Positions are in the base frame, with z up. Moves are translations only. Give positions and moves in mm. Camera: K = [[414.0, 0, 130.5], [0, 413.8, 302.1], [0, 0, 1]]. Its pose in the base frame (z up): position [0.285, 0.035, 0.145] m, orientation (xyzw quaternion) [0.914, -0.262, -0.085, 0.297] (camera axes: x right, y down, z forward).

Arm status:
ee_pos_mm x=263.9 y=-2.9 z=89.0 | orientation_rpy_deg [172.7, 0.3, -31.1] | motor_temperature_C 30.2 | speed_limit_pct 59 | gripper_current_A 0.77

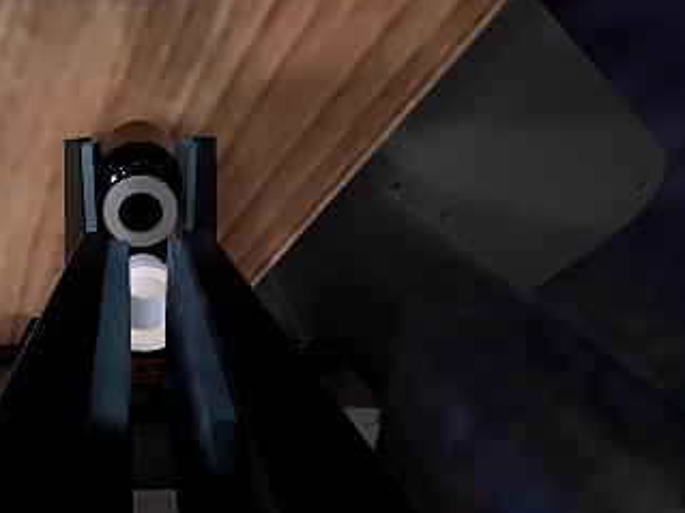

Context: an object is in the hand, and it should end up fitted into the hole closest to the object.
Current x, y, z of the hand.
x=263.9 y=-2.9 z=89.0

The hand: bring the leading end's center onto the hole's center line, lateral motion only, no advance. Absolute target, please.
x=264.1 y=-3.2 z=89.0

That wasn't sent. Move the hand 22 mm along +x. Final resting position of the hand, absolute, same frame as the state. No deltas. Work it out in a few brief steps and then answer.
Now at x=263.9 y=-2.9 z=89.0
Move by x=22.0 y=0.0 z=0.0
x: 263.9 + 22.0 = 285.9
y: -2.9 + 0.0 = -2.9
z: 89.0 + 0.0 = 89.0
So: x=285.9 y=-2.9 z=89.0
